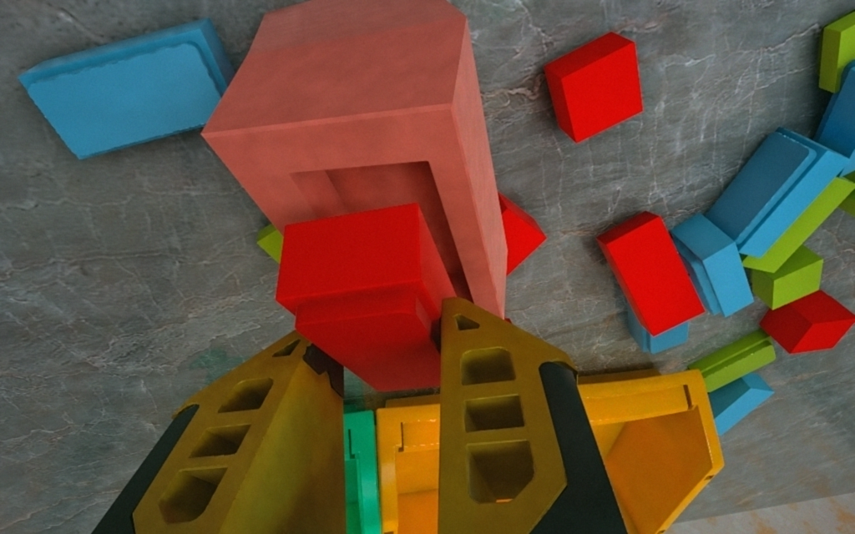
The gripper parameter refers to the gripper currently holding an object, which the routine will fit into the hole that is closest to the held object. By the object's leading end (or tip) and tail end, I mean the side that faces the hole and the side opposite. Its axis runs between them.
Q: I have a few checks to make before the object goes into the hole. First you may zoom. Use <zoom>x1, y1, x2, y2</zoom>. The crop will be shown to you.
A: <zoom>150, 50, 530, 430</zoom>
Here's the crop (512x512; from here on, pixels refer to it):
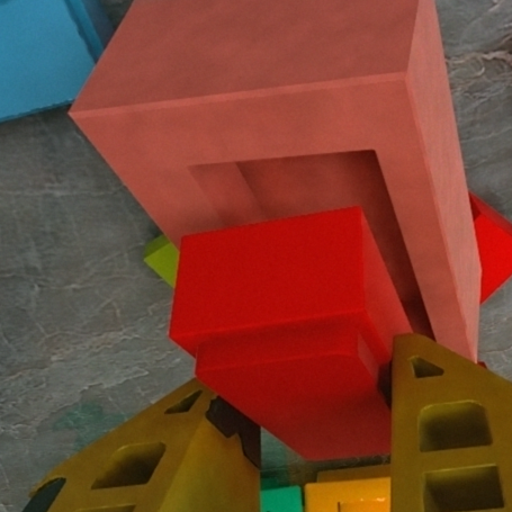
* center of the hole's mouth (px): [331, 270]
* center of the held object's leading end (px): [324, 306]
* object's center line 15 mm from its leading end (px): [324, 373]
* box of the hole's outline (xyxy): [185, 148, 438, 345]
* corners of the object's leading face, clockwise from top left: [180, 235], [360, 204], [422, 355], [301, 370]
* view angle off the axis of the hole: 56°
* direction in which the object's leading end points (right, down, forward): [-0.04, -0.87, 0.49]
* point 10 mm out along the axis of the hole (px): [324, 307]
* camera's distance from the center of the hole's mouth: 14.1 cm
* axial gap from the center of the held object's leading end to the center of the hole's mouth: 12.0 mm
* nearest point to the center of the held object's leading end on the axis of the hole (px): [322, 315]
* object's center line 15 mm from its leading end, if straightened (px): [310, 371]
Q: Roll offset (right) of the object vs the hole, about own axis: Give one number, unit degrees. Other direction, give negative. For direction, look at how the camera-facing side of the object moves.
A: 1
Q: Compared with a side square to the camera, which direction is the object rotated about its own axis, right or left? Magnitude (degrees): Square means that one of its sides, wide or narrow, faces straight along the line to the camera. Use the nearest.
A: 17° left
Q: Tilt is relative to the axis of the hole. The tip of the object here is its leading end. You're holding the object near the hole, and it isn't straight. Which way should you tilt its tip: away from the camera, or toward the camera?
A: away
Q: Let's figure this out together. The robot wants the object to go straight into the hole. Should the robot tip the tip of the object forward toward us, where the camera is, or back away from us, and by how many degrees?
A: Back away from us, 2 degrees.
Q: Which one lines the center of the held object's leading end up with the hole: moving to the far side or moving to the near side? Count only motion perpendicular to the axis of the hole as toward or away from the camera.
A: far side
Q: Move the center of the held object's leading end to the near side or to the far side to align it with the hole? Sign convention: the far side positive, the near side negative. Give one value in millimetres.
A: 3.7
